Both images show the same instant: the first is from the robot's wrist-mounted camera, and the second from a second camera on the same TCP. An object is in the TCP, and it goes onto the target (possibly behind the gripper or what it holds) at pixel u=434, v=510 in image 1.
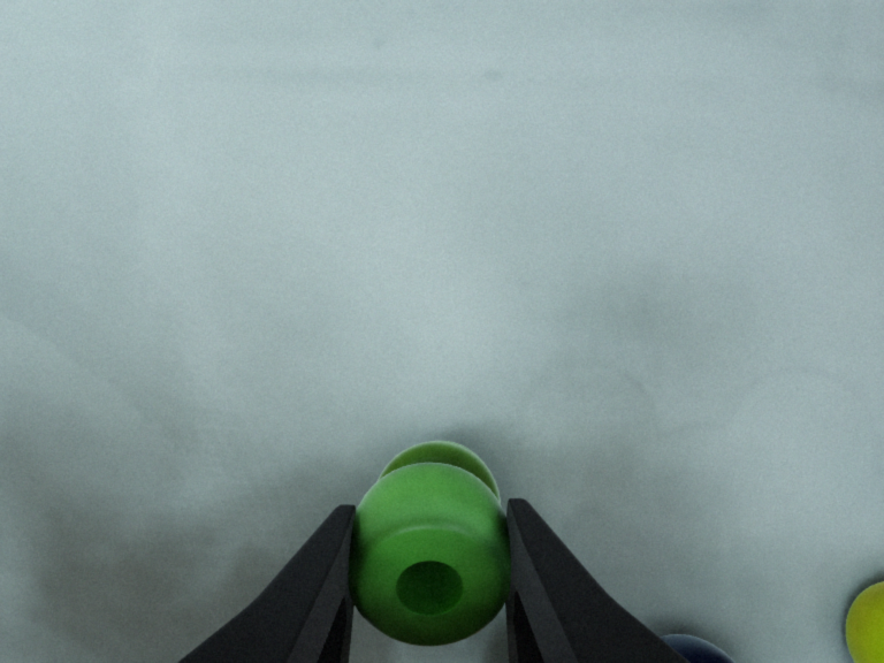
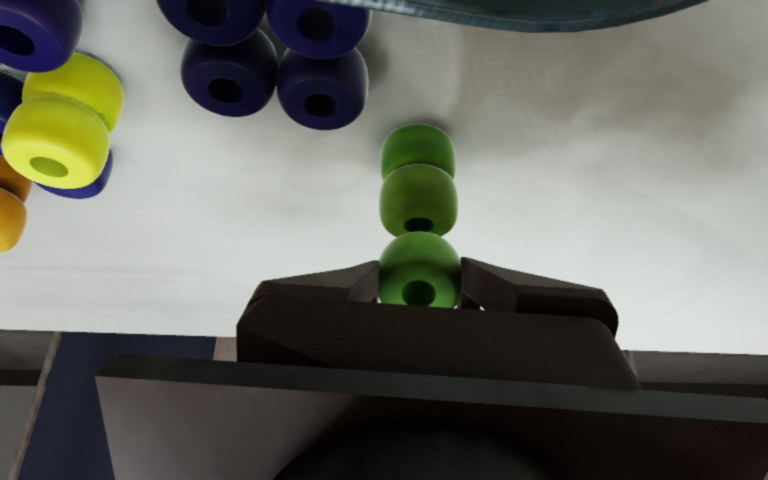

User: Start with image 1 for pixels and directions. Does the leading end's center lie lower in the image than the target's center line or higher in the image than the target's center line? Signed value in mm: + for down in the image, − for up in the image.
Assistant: 0

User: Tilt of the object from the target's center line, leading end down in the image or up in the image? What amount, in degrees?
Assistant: 29.3° up

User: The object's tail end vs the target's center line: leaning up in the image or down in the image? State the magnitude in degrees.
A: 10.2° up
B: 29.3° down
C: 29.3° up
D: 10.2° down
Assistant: B

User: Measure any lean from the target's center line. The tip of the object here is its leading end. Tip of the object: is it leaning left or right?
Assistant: Left.

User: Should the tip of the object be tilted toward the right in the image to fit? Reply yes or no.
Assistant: yes
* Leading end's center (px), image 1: x=429, y=518
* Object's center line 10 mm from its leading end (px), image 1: x=429, y=554
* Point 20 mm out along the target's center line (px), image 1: x=429, y=521
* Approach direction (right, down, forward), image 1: [0.04, 0.19, 0.98]
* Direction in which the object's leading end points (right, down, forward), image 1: [-0.02, -0.32, 0.95]
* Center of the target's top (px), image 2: x=418, y=225
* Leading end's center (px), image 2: x=419, y=261
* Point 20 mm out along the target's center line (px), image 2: x=419, y=276
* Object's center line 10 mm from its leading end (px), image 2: x=419, y=278
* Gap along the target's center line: 14 mm
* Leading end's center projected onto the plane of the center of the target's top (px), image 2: x=419, y=225
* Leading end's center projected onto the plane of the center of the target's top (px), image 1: x=433, y=511

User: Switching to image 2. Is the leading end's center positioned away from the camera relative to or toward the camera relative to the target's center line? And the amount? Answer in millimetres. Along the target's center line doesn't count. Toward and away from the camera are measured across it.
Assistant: 0 mm

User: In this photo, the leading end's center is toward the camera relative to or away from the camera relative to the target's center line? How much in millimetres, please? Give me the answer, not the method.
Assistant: 0 mm
